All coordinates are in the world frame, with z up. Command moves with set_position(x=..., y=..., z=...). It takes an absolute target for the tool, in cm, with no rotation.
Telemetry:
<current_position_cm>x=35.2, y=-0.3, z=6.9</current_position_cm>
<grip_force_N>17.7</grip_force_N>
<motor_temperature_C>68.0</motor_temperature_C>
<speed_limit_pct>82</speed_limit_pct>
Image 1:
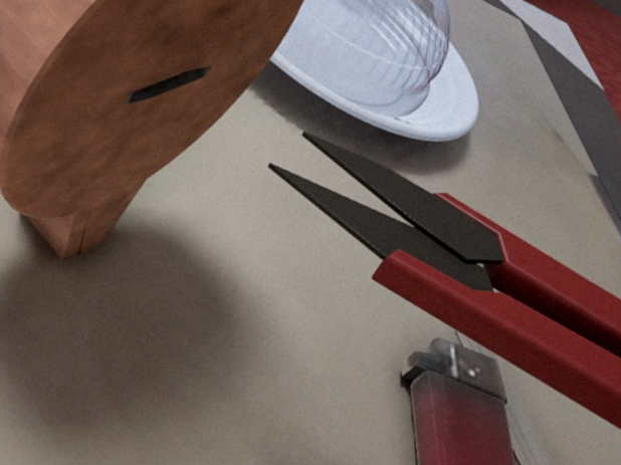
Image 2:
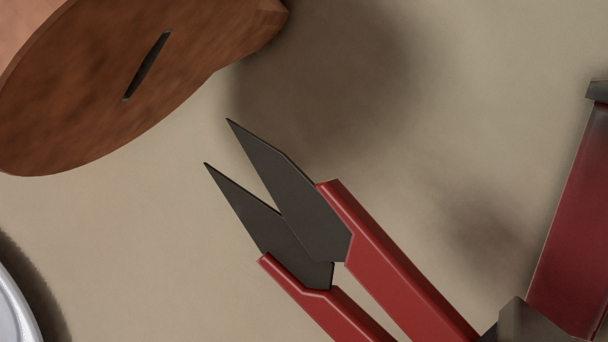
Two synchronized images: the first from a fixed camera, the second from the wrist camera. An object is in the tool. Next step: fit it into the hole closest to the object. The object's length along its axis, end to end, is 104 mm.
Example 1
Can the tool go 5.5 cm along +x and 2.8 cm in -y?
set_position(x=40.7, y=-3.1, z=6.9)
